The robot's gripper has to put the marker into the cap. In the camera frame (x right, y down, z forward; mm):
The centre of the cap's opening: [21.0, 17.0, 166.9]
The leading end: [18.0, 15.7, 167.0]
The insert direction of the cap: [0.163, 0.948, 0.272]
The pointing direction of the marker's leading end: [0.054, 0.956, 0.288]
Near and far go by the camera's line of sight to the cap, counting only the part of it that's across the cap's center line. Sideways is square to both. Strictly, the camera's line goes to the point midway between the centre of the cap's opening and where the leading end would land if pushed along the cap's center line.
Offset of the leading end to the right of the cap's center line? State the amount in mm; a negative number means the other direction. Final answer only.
-3
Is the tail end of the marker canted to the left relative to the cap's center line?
no
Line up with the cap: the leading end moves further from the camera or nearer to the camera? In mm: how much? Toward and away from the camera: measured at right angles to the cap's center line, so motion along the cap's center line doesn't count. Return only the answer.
0 mm
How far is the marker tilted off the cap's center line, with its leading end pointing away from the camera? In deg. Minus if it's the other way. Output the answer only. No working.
0
